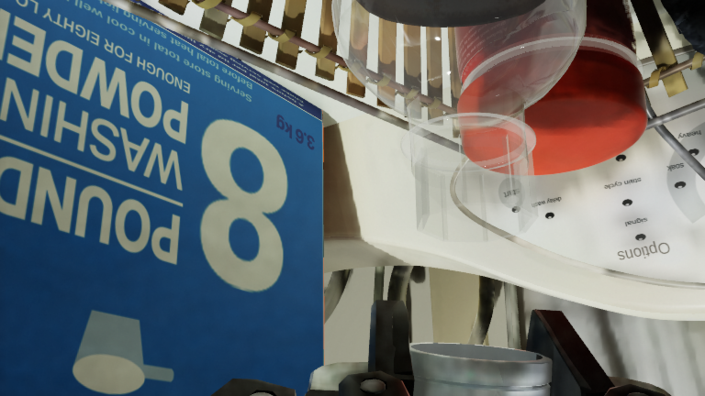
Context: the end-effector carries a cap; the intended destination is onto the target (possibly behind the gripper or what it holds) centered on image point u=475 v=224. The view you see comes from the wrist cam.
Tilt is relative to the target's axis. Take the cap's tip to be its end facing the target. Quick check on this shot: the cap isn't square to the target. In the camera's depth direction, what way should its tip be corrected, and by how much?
Away from the camera, 16°
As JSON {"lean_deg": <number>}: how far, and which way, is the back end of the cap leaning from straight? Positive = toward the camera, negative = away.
{"lean_deg": -16}
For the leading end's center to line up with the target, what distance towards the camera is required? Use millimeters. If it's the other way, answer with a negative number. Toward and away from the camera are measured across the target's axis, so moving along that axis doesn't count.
2.6
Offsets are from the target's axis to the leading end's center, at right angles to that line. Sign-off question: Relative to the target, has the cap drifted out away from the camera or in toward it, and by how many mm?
Out away from the camera, 2.6 mm
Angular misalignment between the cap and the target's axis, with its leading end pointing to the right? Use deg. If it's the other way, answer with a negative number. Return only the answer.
7
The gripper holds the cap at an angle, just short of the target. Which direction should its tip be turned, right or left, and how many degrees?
Left, 7 degrees
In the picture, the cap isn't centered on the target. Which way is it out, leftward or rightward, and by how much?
Leftward, 1.7 mm
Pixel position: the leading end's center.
(475, 351)
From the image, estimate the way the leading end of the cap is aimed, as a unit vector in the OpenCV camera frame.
[0.07, -0.99, 0.09]
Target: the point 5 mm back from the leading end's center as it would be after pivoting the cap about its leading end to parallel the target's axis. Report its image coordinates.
(477, 375)
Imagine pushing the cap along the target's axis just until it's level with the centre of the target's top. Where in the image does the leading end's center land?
(467, 228)
